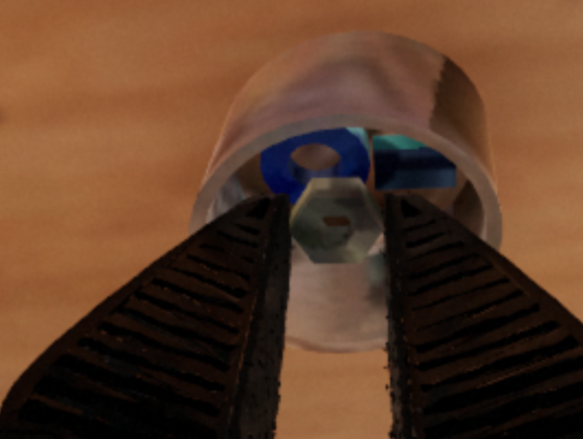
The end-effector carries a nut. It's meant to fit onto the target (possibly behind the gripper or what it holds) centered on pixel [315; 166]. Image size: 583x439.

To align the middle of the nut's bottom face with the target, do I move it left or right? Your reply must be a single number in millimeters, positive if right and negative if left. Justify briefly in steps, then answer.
Leading end at (337, 210), target at (315, 166)
Gap along the axis ≈ 7.0 mm
Pushed straight on, it lands at (337, 180)
Its miss has a component of 22.5 px right
Scale that way ≈ 6.91 px/mm
Offset = 22.5 / 6.91 = 3.3 mm
Answer: -3.3

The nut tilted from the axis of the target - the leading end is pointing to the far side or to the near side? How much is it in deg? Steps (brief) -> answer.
If it were straight, the nut would be seen about 40° from end-on
It's seen about 35° from end-on
Its back end leans 40 - 35 = 5° to the near side, so its leading end points to the far side
Answer: Far side, 5 deg

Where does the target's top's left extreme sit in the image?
(259, 164)

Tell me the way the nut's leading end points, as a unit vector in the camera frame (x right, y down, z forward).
[0.04, -0.58, 0.81]
